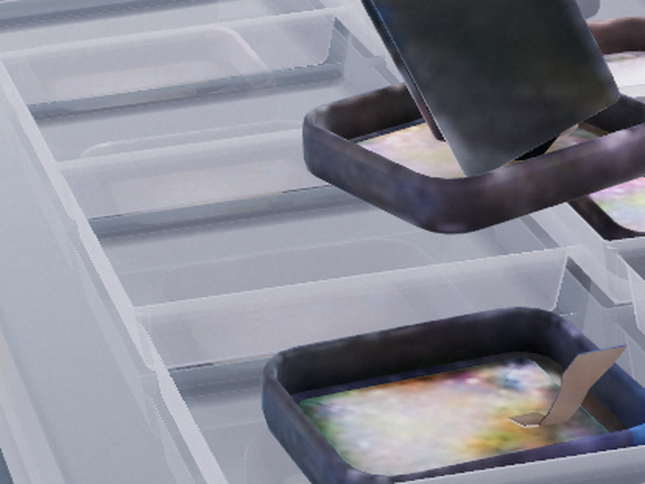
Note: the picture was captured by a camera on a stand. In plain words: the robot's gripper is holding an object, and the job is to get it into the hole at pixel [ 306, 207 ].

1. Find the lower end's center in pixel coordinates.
x=480, y=169
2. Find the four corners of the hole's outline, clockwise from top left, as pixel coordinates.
x=62, y=173, x=456, y=122, x=574, y=244, x=132, y=305
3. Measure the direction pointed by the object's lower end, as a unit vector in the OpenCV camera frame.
[0.07, 0.94, 0.33]
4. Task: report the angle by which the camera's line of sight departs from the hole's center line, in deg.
66
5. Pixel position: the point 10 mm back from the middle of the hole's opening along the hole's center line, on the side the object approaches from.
x=305, y=147
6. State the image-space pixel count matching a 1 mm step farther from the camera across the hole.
2.7
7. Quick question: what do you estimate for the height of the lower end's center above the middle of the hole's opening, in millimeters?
2.4
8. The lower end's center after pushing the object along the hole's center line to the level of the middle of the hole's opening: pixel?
x=480, y=184
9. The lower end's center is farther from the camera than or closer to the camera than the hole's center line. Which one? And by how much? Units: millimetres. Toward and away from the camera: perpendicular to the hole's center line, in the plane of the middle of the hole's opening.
8.8 mm farther
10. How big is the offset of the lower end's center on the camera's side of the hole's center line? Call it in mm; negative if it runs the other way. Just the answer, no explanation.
-8.8
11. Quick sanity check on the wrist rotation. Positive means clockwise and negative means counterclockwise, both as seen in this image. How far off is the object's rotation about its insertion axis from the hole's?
-19°
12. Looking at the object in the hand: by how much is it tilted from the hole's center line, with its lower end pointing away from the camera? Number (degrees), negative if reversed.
-1
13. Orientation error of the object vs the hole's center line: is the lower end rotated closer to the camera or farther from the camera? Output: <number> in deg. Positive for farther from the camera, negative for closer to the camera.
-1
